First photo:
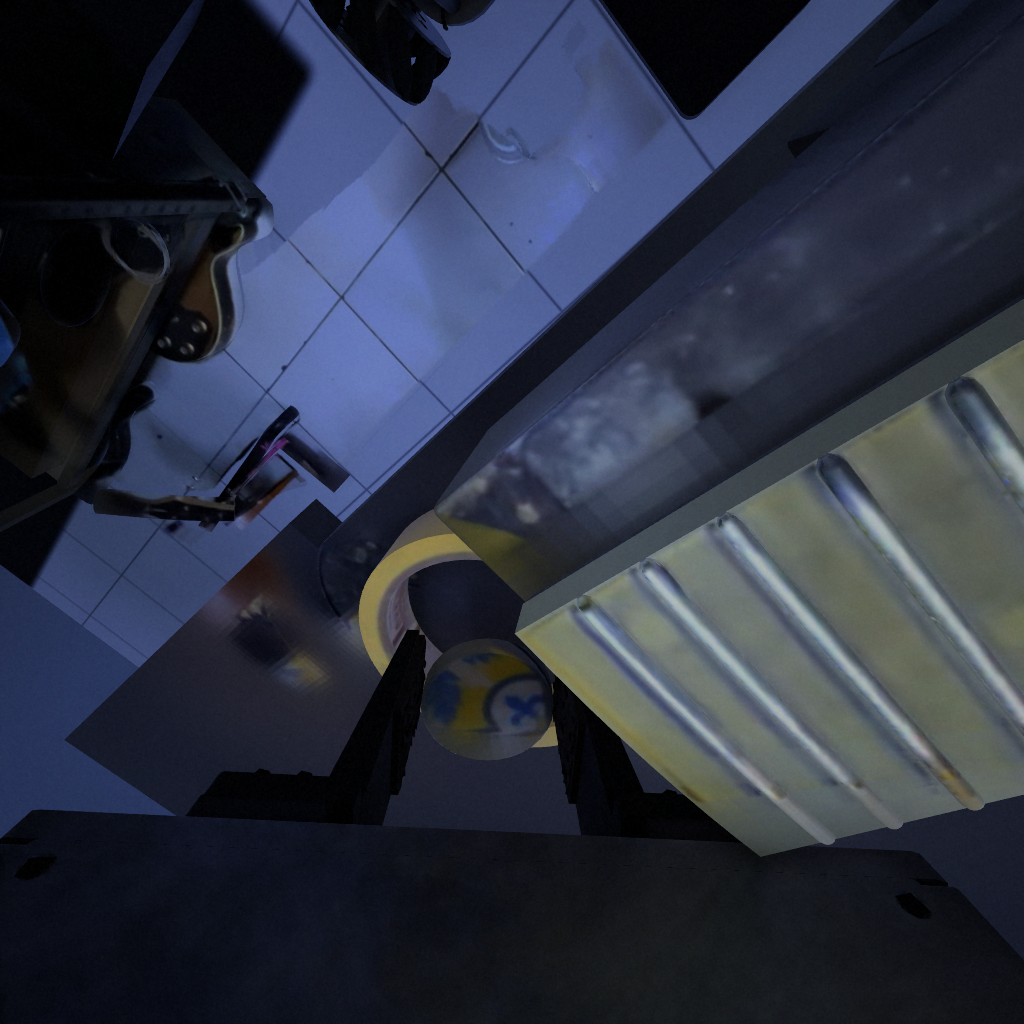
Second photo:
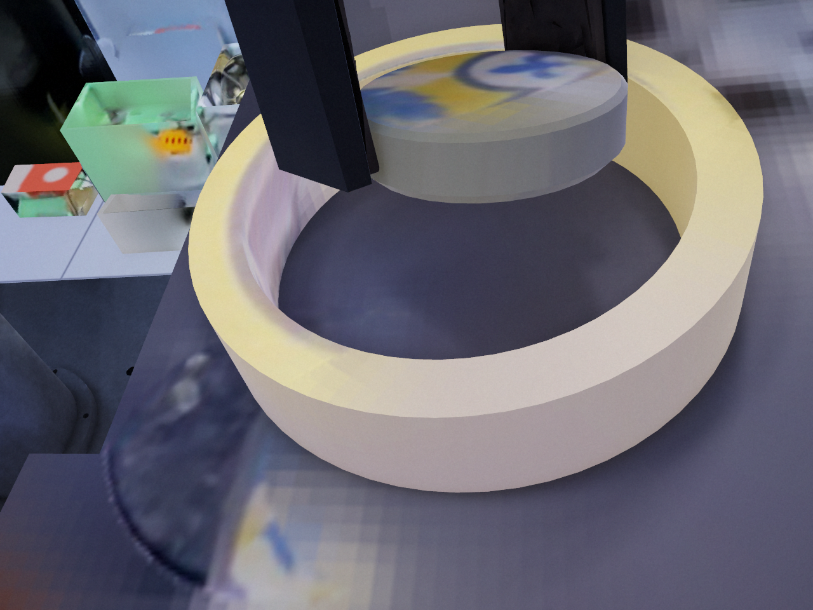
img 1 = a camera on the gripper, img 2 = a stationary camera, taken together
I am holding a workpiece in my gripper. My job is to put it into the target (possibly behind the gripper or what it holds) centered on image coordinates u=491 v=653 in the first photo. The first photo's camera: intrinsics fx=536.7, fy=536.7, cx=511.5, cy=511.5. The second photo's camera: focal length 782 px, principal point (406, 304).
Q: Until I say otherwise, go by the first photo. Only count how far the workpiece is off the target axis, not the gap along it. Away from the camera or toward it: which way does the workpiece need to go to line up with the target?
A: toward
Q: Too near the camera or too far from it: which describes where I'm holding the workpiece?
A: Too far from it.
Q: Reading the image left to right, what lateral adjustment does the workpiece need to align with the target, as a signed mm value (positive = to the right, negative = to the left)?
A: -3 mm
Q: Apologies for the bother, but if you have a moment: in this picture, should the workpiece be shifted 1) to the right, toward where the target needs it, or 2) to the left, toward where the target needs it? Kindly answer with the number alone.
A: 2
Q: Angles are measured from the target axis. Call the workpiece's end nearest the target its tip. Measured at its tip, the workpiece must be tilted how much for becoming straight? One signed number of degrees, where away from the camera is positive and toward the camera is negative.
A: -14°
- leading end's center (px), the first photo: (488, 689)
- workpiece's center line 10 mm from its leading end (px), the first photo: (487, 708)
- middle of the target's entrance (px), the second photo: (458, 177)
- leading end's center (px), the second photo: (488, 151)
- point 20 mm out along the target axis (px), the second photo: (442, 82)
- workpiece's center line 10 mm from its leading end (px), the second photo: (485, 92)
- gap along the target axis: 9 mm
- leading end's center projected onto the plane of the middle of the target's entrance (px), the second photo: (493, 192)
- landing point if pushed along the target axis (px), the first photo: (494, 669)
